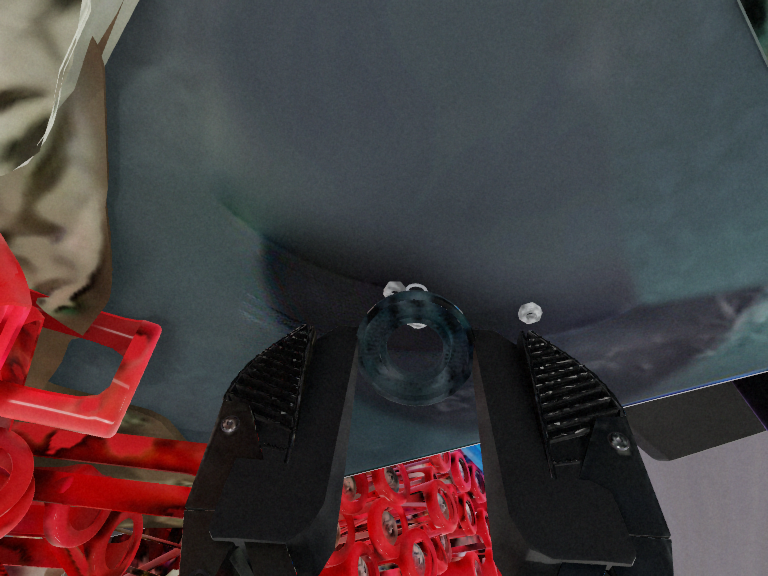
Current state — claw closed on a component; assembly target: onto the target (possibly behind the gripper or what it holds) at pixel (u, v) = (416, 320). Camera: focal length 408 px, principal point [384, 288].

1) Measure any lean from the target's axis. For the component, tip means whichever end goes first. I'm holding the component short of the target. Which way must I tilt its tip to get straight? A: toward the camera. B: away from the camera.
A
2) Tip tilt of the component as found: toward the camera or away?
As found, the tip is tilted 26° away from the camera.
